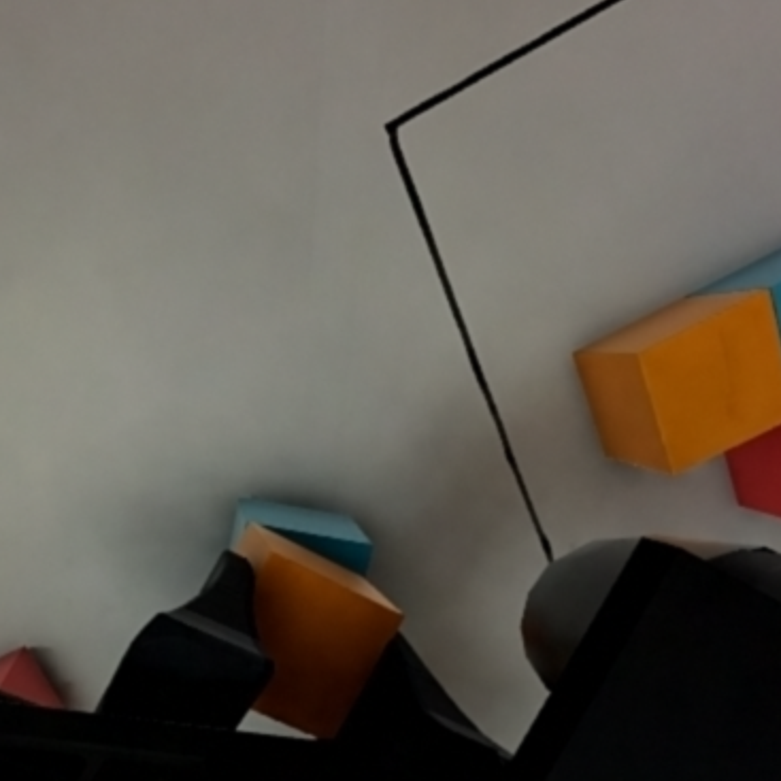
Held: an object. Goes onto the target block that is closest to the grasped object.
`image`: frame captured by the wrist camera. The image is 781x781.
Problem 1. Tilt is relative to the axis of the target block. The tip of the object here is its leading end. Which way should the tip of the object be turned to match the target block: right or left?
Right

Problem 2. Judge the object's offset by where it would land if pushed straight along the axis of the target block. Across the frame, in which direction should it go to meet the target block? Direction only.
right

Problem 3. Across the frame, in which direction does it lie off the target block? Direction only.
left

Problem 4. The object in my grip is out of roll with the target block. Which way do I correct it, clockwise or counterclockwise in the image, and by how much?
Counterclockwise, by 17°.

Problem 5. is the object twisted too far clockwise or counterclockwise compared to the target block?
clockwise
